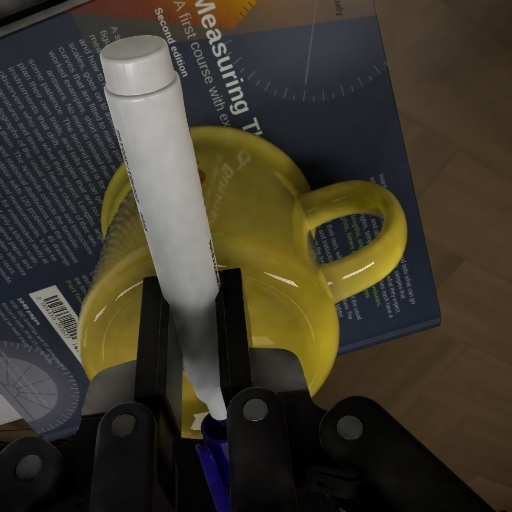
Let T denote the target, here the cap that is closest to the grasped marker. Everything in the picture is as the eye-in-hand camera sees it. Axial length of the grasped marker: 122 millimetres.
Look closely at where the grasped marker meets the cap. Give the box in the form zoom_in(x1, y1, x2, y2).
zoom_in(140, 350, 300, 510)
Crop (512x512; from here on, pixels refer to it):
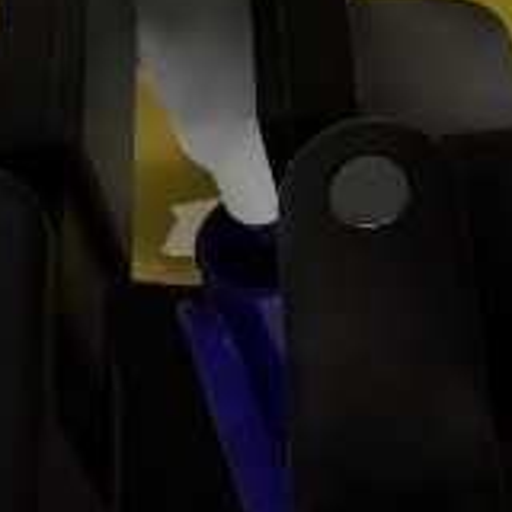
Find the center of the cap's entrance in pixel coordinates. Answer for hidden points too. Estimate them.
(266, 236)
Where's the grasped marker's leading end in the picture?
(270, 236)
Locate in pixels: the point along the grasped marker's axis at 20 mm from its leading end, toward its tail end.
(241, 114)
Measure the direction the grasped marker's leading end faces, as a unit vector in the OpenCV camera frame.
[0.10, 0.76, 0.64]
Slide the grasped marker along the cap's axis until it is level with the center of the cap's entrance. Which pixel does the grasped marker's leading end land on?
(283, 286)
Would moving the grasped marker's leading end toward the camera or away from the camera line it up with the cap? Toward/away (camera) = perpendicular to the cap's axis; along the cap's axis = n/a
away
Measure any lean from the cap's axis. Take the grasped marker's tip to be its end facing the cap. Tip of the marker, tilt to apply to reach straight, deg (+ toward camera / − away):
7.5°
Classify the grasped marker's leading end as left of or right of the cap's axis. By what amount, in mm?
right, 0.4 mm
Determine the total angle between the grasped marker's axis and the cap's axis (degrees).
7.5 deg
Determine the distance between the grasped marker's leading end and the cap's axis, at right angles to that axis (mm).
7.0 mm
